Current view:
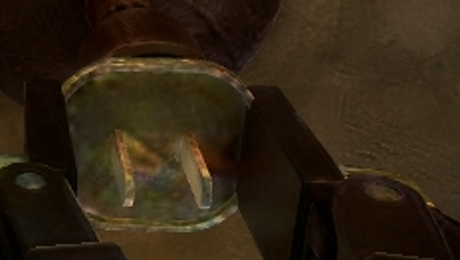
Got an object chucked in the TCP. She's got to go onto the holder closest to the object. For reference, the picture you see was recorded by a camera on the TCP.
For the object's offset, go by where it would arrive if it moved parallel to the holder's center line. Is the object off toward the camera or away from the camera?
away from the camera
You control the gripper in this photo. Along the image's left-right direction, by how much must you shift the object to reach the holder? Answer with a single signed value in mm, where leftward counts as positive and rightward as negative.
-2 mm
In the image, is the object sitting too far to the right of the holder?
No
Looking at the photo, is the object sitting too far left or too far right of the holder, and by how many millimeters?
Too far left, 2 mm
